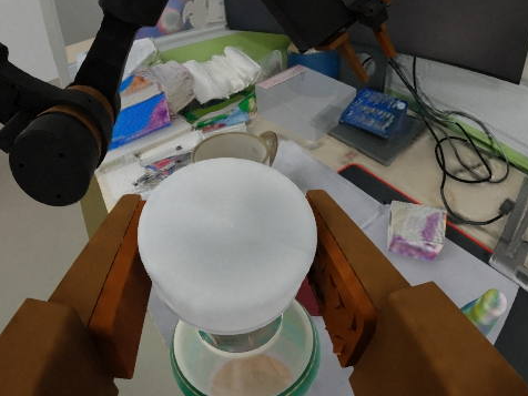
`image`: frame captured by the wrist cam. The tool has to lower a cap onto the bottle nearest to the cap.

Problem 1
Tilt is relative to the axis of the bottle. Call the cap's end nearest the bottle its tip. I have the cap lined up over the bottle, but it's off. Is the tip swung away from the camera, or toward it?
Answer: Away from the camera.

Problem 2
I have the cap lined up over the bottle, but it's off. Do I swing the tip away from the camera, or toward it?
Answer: Toward the camera.

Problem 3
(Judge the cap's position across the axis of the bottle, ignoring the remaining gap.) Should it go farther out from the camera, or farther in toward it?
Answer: Farther out from the camera, 4 mm.

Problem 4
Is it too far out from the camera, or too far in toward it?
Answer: Too far in toward the camera, 4 mm.

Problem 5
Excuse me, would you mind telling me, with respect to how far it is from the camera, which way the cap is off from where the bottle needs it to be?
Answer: Too near the camera

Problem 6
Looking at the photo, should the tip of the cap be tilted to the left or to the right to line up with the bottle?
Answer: To the right.

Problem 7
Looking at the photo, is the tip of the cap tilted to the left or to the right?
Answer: To the left.

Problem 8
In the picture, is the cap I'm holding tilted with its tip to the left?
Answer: Yes
